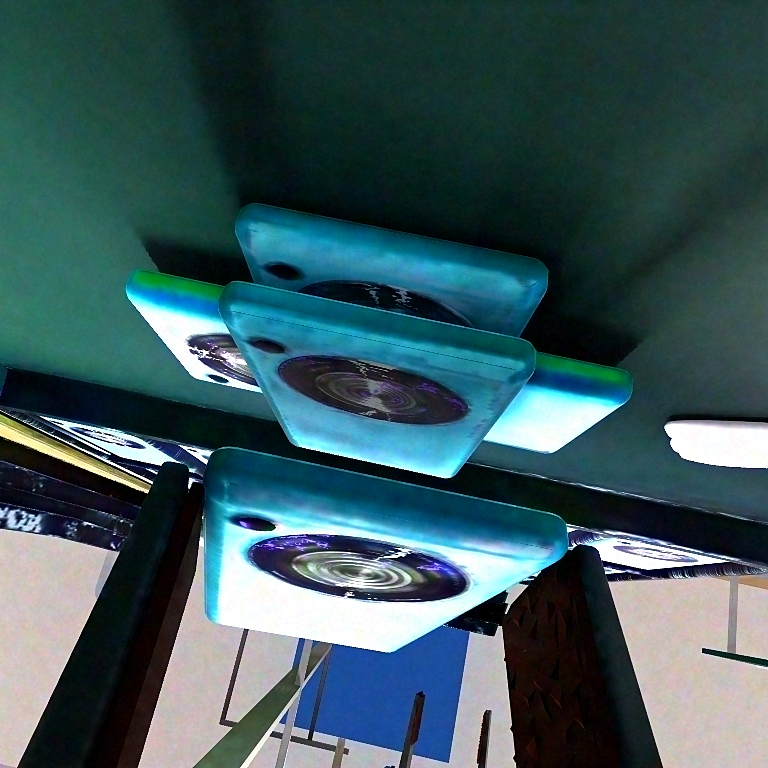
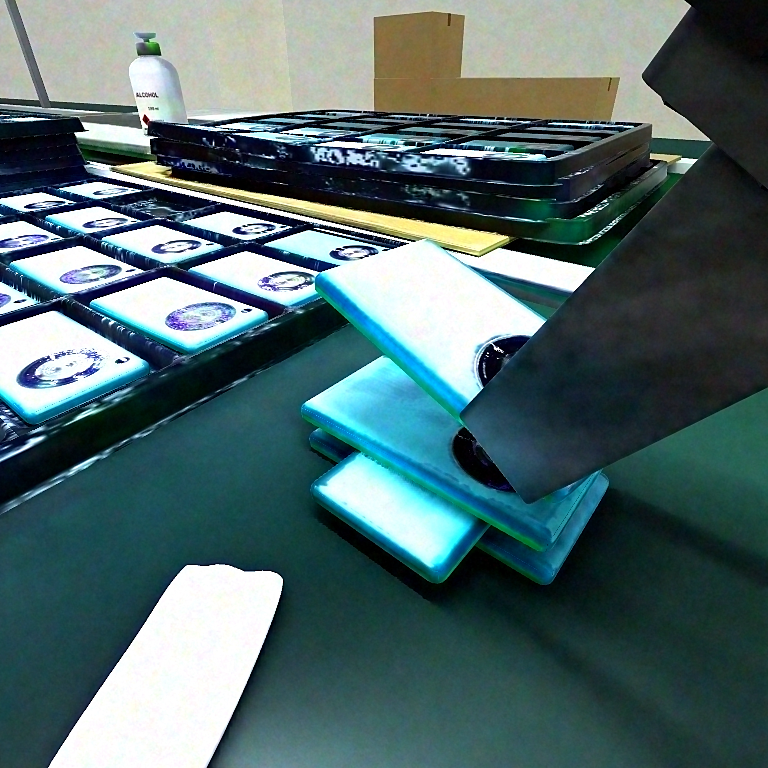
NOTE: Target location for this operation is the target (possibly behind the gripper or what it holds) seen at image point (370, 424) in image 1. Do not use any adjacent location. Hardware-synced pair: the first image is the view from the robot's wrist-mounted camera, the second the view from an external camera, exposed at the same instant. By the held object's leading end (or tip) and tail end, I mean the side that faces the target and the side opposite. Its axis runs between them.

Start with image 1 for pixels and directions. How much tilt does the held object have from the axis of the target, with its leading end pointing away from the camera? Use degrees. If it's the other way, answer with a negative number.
14
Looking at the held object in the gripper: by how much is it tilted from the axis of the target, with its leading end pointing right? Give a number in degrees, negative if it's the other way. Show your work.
Leading end at [338, 568]
10 mm back along its center line: [330, 616]
If it were straight, that would be at [327, 616]
The difference has a component of 3.2 px right
At about 4.77 px/mm, that's 3.2 / 4.77 = 0.7 mm
Its tail end leans asin(0.7 / 10) = 4° that way, so its leading end points left
Answer: -4
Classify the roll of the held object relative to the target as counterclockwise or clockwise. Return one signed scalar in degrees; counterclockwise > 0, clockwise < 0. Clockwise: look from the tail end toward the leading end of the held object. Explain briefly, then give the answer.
Across its leading end, its midline runs from [209, 544] to [460, 590]
Matched to the target, that would run from [211, 550] to [465, 585]
So it's rolled about 10° clockwise
Answer: -10
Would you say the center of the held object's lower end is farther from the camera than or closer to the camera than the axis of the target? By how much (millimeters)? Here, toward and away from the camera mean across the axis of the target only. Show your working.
Image 1: leading end at [338, 568], target at [370, 424]
Image 2: leading end at [472, 346], target at [446, 421]
Let g be the gap along the axis, d the offset away from image 1's camera, and s the offset to the right in image 1
s ≈ 0.1 mm
In image 1 it looks 31.7 mm out along the axis: 0.97 g + 0.24 d = 31.7
In image 2 it looks 6.3 mm across the axis (right is positive): -0.83 d - 0.55 s = 6.3
Solving: g = 34.6 mm, d = -7.7 mm
Answer: 7.7 mm closer
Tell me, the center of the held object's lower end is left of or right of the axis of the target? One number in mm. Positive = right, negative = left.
0.1
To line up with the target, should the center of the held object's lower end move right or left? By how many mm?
0.1 mm left
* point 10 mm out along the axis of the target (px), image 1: [361, 464]
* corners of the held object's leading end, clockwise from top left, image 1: [211, 439], [576, 515], [399, 630], [209, 596]
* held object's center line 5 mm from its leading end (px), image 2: [476, 335]
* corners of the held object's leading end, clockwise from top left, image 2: [310, 288], [424, 249], [659, 414], [552, 511]
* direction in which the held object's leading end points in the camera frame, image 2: [-0.13, 0.69, 0.71]
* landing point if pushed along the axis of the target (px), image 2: [463, 429]
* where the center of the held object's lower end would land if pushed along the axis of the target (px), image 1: [372, 417]
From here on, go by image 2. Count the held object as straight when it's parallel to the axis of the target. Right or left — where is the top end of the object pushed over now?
It is pushed over to the right.
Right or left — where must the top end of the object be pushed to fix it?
It must be pushed to the left.
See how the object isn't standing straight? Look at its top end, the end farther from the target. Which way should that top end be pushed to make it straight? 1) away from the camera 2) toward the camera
1
